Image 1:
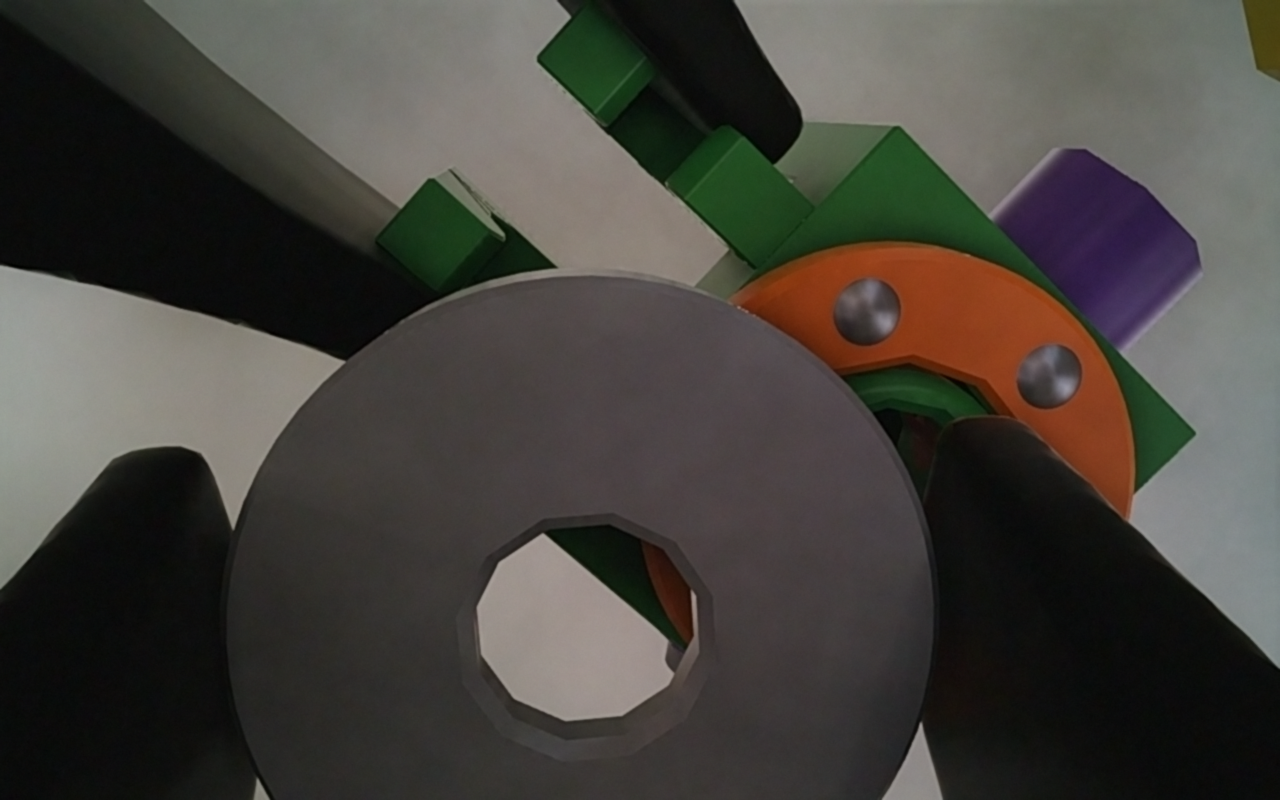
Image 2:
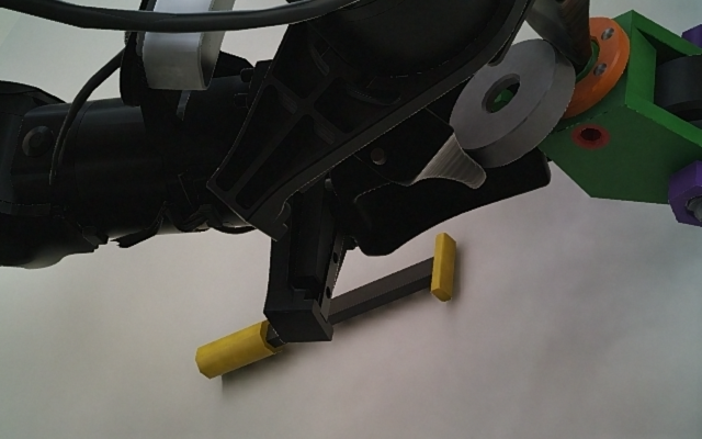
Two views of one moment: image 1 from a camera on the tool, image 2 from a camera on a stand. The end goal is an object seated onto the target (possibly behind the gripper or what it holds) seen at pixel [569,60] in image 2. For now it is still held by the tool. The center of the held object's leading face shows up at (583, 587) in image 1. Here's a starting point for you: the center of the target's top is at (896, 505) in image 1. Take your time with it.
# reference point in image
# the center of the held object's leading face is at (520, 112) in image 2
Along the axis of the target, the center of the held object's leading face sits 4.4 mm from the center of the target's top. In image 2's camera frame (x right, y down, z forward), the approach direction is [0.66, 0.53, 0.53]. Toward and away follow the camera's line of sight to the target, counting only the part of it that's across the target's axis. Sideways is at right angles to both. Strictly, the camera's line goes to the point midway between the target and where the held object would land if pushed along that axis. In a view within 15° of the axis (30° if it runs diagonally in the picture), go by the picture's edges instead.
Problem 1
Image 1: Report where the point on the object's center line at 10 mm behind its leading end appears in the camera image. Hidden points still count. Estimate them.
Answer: (587, 636)
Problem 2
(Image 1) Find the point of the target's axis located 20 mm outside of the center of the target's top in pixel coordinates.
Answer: (990, 609)
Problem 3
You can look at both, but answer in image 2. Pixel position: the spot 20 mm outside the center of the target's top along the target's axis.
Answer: (535, 25)
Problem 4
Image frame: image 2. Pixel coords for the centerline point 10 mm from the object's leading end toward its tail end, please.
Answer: (501, 94)
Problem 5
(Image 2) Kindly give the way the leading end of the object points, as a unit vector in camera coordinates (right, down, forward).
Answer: [0.69, 0.56, 0.47]
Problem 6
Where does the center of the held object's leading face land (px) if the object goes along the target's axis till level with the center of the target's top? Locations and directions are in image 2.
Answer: (528, 119)
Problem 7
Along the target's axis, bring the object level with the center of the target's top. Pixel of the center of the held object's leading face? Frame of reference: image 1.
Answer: (582, 565)
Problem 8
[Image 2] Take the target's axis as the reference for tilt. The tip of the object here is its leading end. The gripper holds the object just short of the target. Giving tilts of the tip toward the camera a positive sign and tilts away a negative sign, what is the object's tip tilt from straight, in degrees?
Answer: +4°
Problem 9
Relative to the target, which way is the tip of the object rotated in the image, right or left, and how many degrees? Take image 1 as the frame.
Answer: Left, 2 degrees
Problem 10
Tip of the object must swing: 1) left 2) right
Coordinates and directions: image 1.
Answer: 2
